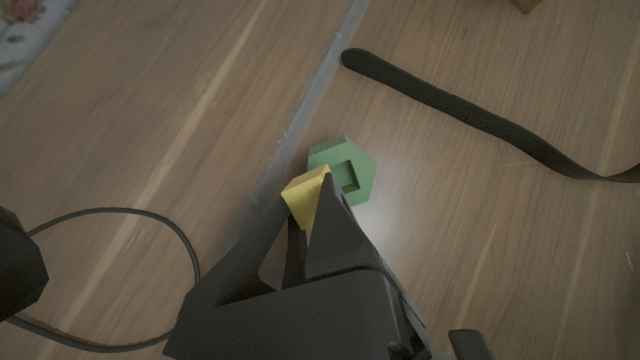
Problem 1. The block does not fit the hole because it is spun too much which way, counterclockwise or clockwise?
counterclockwise
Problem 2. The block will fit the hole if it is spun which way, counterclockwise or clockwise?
clockwise
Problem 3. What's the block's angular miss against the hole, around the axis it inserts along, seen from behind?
6 degrees counterclockwise
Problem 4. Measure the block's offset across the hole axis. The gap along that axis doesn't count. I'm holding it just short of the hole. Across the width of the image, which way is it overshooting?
To the left.
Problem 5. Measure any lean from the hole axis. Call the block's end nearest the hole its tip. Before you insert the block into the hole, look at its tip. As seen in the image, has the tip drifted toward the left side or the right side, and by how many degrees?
The right side, 9 degrees
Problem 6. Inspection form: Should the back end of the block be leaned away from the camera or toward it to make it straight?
The back end should be leaned 5° away from the camera.
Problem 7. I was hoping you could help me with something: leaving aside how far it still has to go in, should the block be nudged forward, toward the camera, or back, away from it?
back
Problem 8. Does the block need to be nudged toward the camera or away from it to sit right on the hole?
Away from it
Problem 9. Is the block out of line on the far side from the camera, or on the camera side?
On the camera side, 9 mm.
